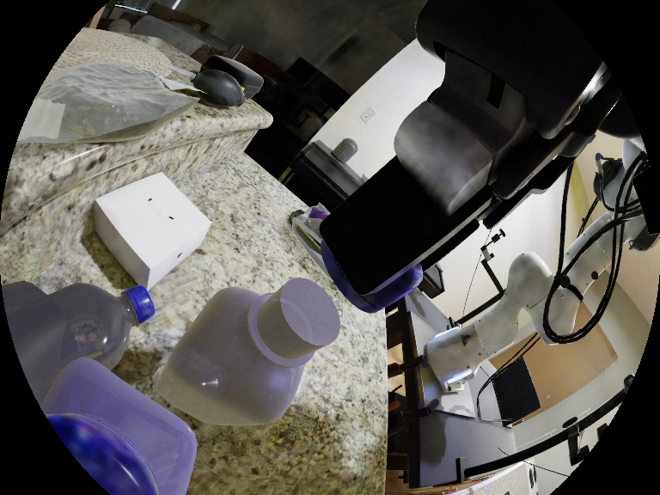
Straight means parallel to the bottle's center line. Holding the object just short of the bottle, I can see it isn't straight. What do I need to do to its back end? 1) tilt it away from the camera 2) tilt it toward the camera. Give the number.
2
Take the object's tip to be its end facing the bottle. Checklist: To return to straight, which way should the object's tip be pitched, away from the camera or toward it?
The tip should be pitched 4.3° away from the camera.
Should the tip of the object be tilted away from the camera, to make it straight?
Yes
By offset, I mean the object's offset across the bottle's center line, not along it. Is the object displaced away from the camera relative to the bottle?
Yes
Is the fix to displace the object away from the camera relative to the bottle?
No
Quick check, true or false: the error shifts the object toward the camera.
False
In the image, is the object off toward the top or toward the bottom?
Top
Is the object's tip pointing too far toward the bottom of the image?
No
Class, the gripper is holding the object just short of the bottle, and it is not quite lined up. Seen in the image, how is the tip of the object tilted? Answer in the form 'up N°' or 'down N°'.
up 2.4°
